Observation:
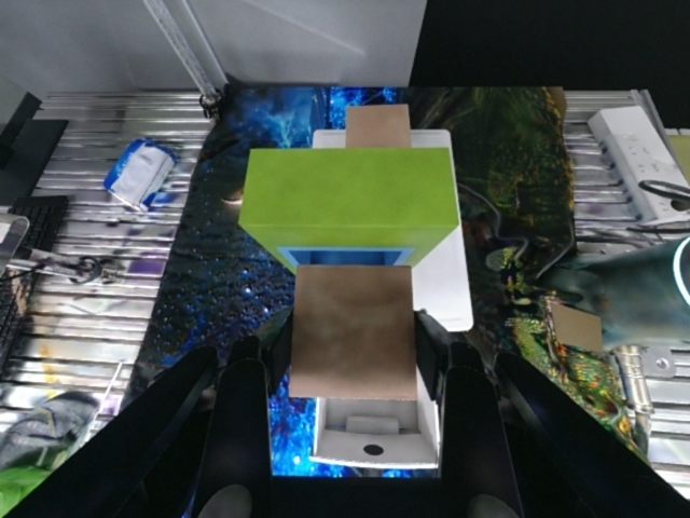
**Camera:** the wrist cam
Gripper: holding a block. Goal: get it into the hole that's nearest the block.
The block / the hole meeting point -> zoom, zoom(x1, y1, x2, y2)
zoom(220, 110, 510, 400)
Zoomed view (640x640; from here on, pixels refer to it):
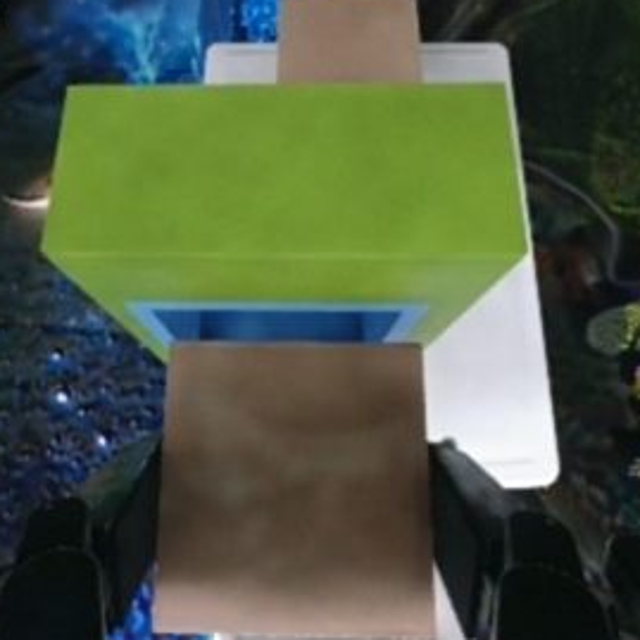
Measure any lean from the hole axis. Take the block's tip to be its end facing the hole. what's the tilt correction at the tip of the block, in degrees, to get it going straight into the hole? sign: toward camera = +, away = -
-5°
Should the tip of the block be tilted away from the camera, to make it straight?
Yes
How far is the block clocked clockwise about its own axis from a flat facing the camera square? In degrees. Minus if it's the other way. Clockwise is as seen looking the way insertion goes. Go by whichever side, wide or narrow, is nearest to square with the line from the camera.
1
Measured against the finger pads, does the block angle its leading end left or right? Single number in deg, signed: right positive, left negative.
0
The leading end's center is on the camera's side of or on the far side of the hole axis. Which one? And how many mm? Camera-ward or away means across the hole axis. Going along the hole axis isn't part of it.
Can't tell exactly from this view: somewhere between 10 mm to the camera's side and 2 mm to the far side. A closer look or another angle would help.
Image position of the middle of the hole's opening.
(278, 344)
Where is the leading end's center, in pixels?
(293, 360)
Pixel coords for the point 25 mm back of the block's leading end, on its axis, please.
(293, 452)
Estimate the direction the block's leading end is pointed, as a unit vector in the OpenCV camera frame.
[0.01, -0.98, 0.21]
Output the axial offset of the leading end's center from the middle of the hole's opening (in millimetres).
5
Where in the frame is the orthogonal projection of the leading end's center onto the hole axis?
(278, 362)
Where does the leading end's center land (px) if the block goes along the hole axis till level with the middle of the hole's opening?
(293, 341)
